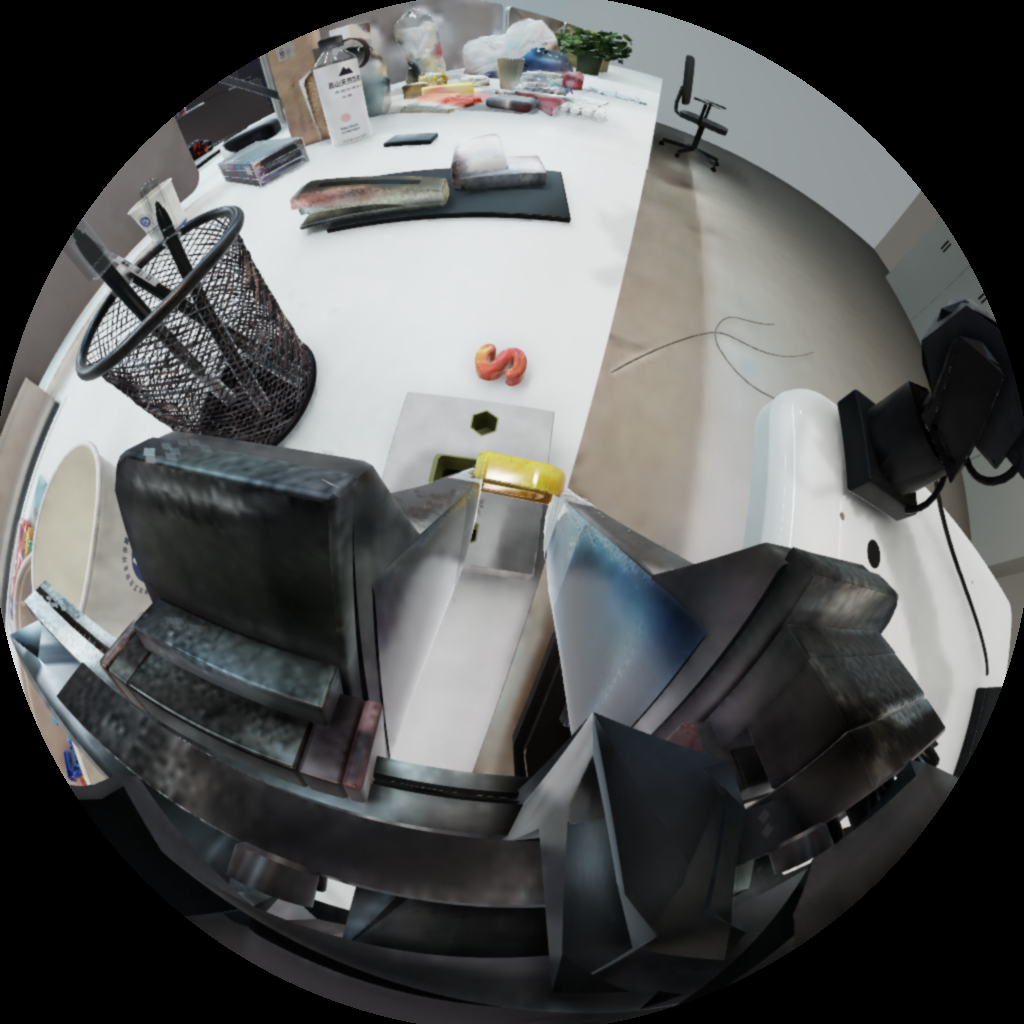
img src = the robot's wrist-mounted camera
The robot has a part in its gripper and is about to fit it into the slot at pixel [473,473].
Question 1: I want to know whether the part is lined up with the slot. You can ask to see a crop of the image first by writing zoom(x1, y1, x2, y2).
zoom(400, 420, 670, 690)
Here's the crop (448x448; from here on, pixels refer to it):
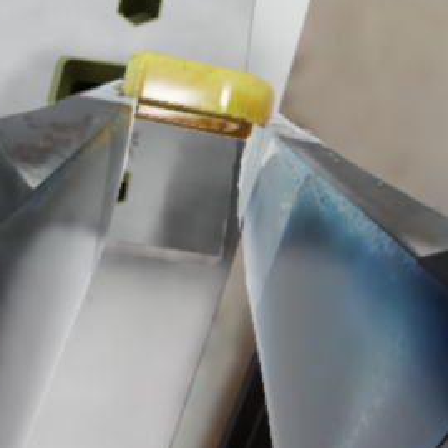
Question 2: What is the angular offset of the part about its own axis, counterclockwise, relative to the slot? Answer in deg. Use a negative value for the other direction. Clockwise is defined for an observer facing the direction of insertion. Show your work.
Across its leading end, its midline runs from [126, 97] to [253, 122]
Matched to the slot, that would run from [126, 98] to [253, 121]
So it's rolled about 1° clockwise
Final answer: -1
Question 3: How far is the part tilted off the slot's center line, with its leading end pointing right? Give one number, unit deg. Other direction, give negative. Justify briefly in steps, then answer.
Leading end at [190, 110]
20 mm back along its center line: [206, 85]
If it were straight, that would be at [198, 66]
The difference has a component of 7.3 px right
At about 6.81 px/mm, that's 7.3 / 6.81 = 1.1 mm
Its tail end leans asin(1.1 / 20) = 3° that way, so its leading end points left
Final answer: -3
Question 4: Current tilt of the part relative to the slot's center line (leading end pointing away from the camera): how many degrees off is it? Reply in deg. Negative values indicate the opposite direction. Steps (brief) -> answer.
Leading end at [190, 110]
20 mm back along its center line: [206, 85]
If it were straight, that would be at [198, 66]
The difference has a component of 19.1 px closer to the camera
At about 6.31 px/mm, that's 19.1 / 6.31 = 3.0 mm
Its tail end leans asin(3.0 / 20) = 9° that way, so its leading end points farther from the camera
Final answer: 9
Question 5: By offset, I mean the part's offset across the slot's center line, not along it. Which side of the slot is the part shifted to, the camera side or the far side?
The camera side, 10.4 mm.
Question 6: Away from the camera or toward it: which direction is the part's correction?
Away from the camera.
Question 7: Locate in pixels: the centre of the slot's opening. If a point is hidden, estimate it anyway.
[122, 89]
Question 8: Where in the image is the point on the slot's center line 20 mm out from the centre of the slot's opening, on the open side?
[117, 48]
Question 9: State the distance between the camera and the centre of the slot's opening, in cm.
12.5 cm
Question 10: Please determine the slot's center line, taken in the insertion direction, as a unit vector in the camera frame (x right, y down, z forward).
[-0.05, 0.26, 0.97]
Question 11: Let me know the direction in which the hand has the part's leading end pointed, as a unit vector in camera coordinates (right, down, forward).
[-0.11, 0.11, 0.99]
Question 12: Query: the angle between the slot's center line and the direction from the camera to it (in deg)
21°
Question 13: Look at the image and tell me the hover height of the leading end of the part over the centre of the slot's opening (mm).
16.2 mm
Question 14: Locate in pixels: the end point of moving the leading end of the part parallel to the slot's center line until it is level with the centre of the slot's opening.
[186, 135]
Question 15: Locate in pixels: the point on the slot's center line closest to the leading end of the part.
[118, 57]
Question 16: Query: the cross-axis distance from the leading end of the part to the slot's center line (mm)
16.7 mm
